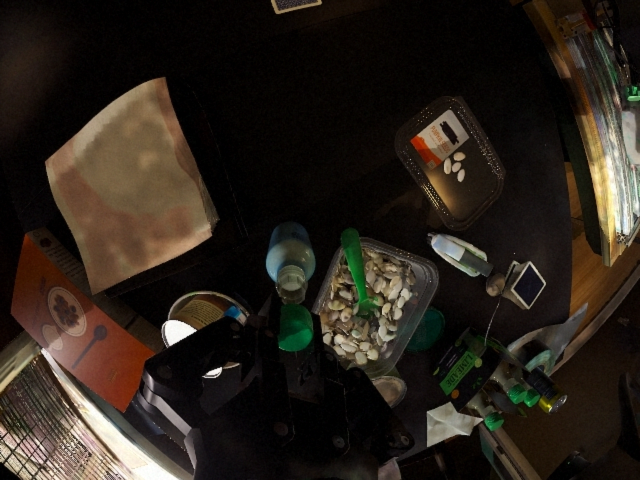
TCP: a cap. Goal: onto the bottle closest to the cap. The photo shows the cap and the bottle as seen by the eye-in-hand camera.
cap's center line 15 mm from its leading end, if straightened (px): x=292, y=331
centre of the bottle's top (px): x=292, y=294
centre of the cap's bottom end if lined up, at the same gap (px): x=293, y=313

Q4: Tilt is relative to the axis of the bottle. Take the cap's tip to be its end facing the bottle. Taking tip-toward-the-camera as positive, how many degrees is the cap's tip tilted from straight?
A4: 5 degrees
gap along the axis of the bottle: 29.4 mm
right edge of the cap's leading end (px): x=311, y=318
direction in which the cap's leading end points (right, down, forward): [-0.11, -0.33, 0.94]

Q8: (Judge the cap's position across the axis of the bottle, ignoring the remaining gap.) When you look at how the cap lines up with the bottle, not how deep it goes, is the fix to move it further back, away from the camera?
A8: No

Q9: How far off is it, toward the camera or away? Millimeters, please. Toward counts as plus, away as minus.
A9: -4.1 mm
